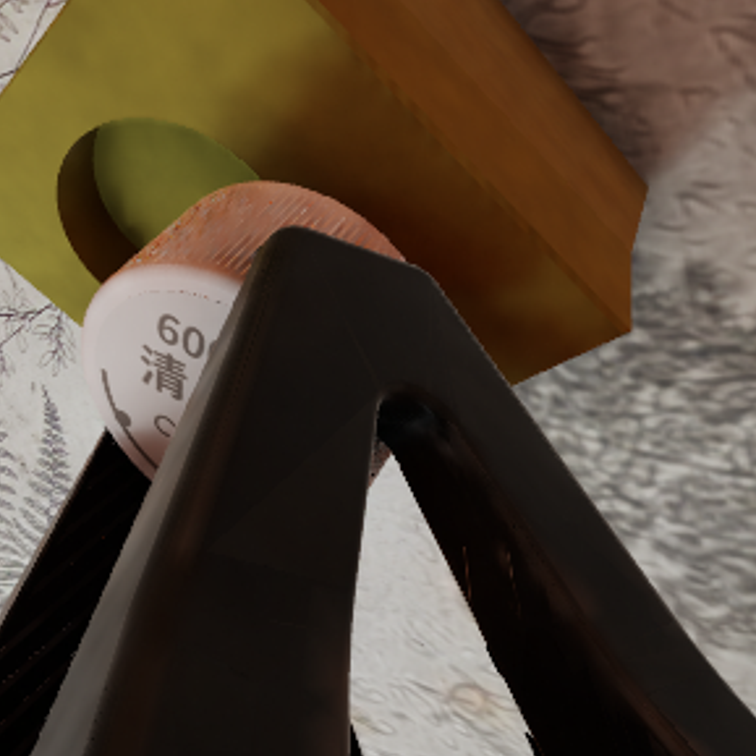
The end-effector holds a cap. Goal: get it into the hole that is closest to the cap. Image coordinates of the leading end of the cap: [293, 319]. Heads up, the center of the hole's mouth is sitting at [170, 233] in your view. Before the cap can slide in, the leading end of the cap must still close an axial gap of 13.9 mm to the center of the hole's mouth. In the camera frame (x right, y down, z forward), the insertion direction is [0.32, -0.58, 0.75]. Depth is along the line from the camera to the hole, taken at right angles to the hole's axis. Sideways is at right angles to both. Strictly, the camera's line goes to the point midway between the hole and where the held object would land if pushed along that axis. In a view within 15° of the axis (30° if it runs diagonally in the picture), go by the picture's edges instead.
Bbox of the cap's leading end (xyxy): [168, 180, 438, 440]
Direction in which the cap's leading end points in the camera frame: [0.47, -0.46, 0.75]
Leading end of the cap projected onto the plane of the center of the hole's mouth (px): [332, 238]
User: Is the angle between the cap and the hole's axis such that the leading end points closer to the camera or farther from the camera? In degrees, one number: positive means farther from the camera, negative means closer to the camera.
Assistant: 0.5
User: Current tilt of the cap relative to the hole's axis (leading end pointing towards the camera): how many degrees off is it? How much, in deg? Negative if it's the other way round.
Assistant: -0.5
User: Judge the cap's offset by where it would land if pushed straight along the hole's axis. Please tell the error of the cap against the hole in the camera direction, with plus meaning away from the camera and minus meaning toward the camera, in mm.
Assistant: -12 mm
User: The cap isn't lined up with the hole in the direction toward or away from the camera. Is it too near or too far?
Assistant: Too near
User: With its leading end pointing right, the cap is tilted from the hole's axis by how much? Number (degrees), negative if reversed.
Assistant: 10.8
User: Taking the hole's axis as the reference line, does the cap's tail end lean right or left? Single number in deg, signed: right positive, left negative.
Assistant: -10.8
